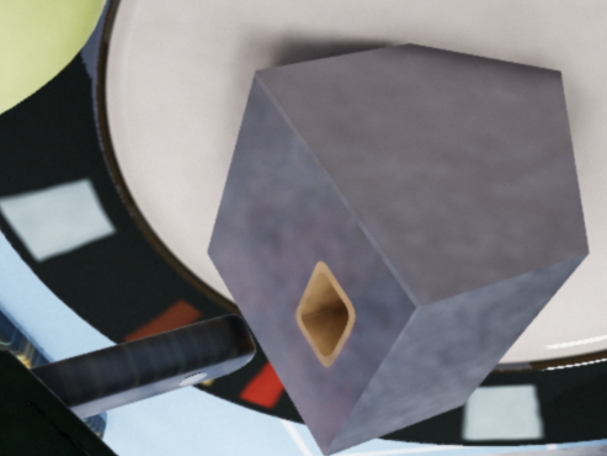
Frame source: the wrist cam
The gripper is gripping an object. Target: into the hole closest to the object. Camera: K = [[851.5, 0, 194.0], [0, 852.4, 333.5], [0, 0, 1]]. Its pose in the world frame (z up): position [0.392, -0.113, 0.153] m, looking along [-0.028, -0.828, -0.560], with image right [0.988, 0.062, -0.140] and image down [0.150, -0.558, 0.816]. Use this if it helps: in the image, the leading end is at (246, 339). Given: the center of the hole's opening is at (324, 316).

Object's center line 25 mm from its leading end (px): (122, 375)
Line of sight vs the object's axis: 62°
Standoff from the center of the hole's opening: 9.4 mm
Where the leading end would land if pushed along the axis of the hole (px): (289, 326)

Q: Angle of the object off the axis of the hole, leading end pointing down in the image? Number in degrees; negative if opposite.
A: +1

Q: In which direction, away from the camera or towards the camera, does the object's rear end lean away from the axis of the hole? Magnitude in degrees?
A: Towards, 3°

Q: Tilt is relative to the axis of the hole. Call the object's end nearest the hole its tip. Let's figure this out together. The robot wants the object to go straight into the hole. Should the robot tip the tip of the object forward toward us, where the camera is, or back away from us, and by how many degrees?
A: Forward toward us, 3 degrees.

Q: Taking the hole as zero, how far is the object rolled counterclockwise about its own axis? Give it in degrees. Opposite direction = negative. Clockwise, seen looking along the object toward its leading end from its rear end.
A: -13

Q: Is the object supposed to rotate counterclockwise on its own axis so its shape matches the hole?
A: Yes

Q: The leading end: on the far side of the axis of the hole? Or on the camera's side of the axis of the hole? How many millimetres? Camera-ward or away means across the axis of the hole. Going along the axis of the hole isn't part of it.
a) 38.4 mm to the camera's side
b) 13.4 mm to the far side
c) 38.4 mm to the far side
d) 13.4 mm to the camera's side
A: b

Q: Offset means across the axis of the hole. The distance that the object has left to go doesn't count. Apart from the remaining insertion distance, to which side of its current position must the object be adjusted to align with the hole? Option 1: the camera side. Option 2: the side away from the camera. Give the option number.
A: 1

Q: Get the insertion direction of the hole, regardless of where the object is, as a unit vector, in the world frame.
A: [0.83, -0.10, -0.54]

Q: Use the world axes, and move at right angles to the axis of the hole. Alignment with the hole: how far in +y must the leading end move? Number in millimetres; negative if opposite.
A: +11.5

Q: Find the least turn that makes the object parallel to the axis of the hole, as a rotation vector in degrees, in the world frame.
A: [2, -1, 3]

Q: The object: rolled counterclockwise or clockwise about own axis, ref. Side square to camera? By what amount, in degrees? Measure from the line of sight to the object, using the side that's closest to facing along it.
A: Counterclockwise, 16°
